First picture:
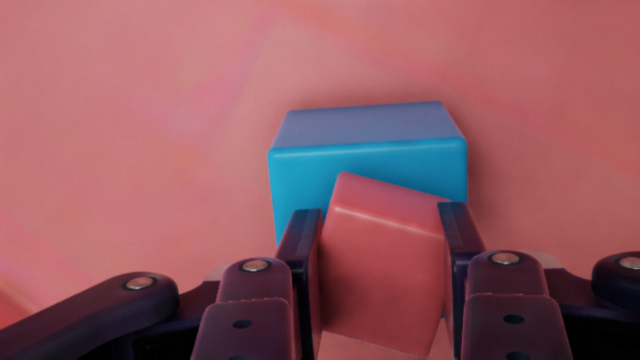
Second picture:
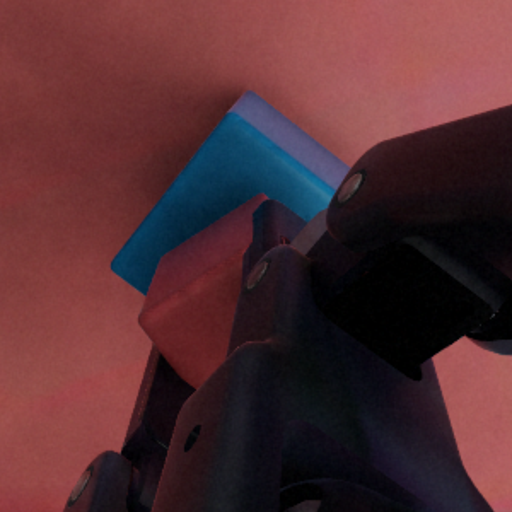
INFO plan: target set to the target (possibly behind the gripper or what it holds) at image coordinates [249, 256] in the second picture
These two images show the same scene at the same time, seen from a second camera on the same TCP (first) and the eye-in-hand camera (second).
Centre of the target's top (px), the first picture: [371, 238]
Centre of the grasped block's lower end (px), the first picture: [381, 237]
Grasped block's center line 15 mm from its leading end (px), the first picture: [380, 259]
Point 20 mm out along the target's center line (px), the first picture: [373, 273]
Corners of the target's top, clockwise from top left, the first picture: [265, 151], [467, 139], [469, 319], [284, 327]
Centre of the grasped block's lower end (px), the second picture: [245, 272]
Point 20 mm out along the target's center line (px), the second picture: [240, 295]
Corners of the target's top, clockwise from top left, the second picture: [229, 110], [399, 243], [267, 391], [105, 269]
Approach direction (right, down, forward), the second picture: [0.07, -0.17, 0.98]
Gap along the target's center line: 2.6 mm
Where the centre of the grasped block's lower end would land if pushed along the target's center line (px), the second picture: [247, 267]
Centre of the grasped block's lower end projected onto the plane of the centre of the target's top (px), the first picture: [380, 233]
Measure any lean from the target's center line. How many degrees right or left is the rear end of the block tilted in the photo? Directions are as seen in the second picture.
5° right.
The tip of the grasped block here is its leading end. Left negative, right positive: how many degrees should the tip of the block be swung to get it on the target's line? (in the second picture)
5°
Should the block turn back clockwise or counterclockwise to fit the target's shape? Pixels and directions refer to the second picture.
counterclockwise
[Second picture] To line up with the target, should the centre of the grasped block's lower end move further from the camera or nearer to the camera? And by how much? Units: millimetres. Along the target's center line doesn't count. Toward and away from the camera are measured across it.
Nearer, 2.8 mm
